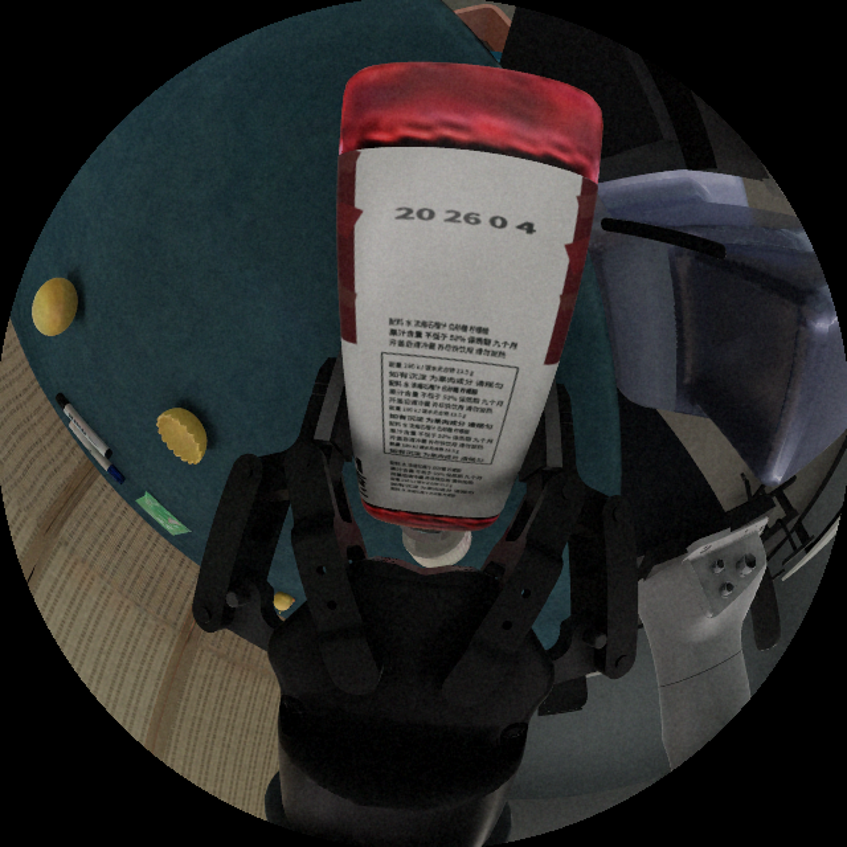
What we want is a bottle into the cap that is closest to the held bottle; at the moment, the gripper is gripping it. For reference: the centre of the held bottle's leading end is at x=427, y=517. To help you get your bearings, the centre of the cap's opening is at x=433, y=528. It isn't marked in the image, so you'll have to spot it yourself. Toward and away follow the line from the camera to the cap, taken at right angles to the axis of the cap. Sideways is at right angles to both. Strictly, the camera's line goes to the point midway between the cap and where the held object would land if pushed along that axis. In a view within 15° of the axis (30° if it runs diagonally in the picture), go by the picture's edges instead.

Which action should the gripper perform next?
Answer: Tilt the bottle's back end 19° to the left and 13° further from the camera, pivoting on its leading end. Move the bottle 0.7 mm nearer to the camera. Then slide it straight in.
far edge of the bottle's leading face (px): x=417, y=495
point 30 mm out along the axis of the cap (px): x=415, y=497
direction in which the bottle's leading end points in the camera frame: [-0.06, 0.78, 0.63]
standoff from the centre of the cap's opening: 10.5 mm
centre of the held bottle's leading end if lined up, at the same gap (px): x=427, y=518
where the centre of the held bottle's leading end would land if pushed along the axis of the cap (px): x=433, y=527
